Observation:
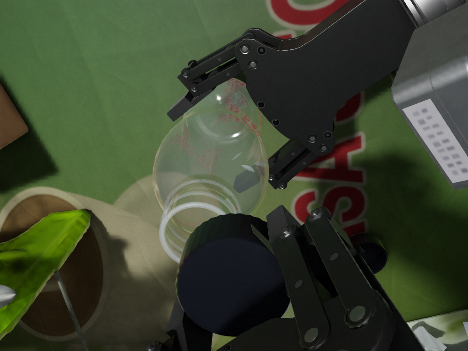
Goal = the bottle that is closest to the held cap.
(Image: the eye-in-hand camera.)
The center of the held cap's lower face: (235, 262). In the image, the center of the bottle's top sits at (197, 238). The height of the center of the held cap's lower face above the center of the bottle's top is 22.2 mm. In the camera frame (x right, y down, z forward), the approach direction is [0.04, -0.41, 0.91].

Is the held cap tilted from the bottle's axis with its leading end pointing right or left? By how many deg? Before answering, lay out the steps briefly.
Leading end at (235, 262)
10 mm back along its center line: (235, 277)
If it were straight, that would be at (234, 279)
The difference has a component of 0.3 px right
At about 2.84 px/mm, that's 0.3 / 2.84 = 0.1 mm
Its rear end leans asin(0.1 / 10) = 1° that way, so its leading end points left
Final answer: left, 1°
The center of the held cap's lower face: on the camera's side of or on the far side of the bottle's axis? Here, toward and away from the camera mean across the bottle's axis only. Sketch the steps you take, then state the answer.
Leading end at (235, 262), bottle at (197, 238)
Gap along the axis ≈ 22.2 mm
Pushed straight on, it lands at (237, 230)
Its miss has a component of 13.2 px towards the camera
Scale that way ≈ 2.0 px/mm
Offset = 13.2 / 2.0 = 6.6 mm
Final answer: camera's side
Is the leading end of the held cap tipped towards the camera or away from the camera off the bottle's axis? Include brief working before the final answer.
Leading end at (235, 262)
10 mm back along its center line: (235, 277)
If it were straight, that would be at (234, 279)
The difference has a component of 1.8 px towards the camera
At about 2.3 px/mm, that's 1.8 / 2.3 = 0.8 mm
Its rear end leans asin(0.8 / 10) = 5° that way, so its leading end points away from the camera
Final answer: away
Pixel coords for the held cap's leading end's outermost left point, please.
(181, 254)
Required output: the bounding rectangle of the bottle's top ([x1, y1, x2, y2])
[159, 204, 235, 269]
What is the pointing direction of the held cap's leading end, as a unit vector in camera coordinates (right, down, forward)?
[0.02, -0.34, 0.94]
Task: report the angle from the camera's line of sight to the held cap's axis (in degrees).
32°
